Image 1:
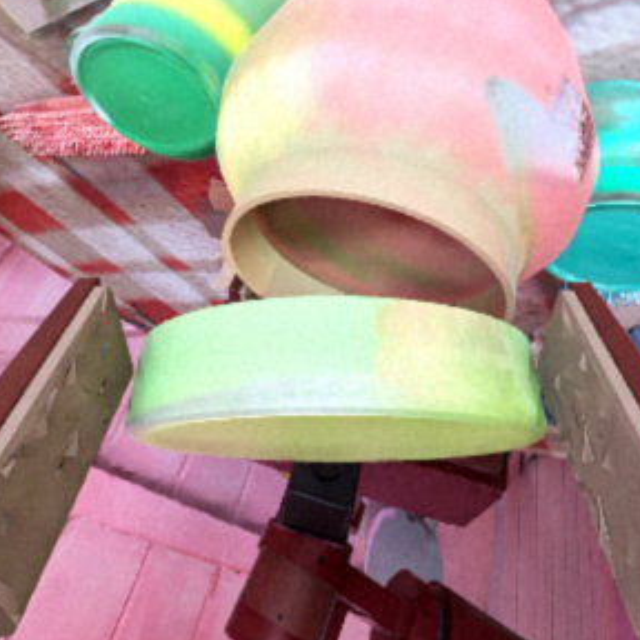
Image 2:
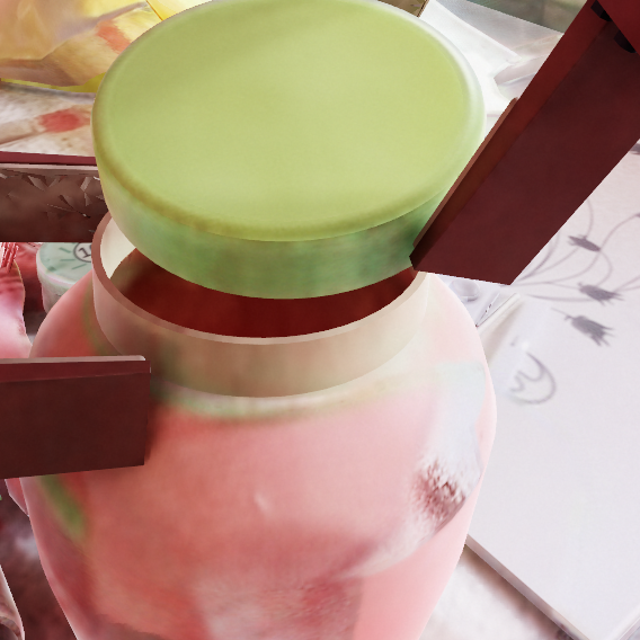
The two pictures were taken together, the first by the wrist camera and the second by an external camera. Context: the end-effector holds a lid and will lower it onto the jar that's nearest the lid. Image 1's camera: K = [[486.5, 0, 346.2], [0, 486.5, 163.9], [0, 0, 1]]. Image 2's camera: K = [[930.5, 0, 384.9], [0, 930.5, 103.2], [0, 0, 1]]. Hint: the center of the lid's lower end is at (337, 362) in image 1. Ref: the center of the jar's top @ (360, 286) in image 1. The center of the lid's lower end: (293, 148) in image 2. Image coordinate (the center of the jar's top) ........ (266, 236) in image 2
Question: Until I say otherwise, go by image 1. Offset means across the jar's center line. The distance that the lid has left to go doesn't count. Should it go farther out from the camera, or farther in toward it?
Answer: Farther out from the camera, 5.7 mm.
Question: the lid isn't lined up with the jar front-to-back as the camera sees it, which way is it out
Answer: forward, toward the camera
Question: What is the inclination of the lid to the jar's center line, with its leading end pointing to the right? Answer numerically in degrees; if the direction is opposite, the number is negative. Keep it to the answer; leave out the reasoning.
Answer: -16
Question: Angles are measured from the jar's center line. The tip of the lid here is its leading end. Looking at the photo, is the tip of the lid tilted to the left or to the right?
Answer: To the left.
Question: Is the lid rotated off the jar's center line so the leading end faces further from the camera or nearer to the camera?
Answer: nearer
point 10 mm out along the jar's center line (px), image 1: (350, 321)
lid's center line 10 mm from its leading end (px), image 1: (336, 411)
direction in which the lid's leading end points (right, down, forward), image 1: [0.00, -0.81, 0.58]
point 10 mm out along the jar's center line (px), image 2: (267, 199)
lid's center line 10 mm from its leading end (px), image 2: (292, 115)
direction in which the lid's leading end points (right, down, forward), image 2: [-0.04, 0.76, 0.65]
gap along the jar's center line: 22.7 mm
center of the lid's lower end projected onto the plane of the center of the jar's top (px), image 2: (290, 234)
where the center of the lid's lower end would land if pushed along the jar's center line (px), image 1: (361, 276)
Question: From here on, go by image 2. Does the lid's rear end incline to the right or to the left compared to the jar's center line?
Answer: left
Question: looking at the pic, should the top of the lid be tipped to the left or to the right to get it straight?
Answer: right
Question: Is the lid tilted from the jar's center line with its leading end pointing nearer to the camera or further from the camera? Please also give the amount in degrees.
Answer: 16° further
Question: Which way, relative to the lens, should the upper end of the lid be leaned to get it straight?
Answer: Away from the lens
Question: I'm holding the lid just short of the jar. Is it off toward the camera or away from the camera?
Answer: It's off away from the camera.
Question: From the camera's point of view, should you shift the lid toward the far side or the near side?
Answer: The near side
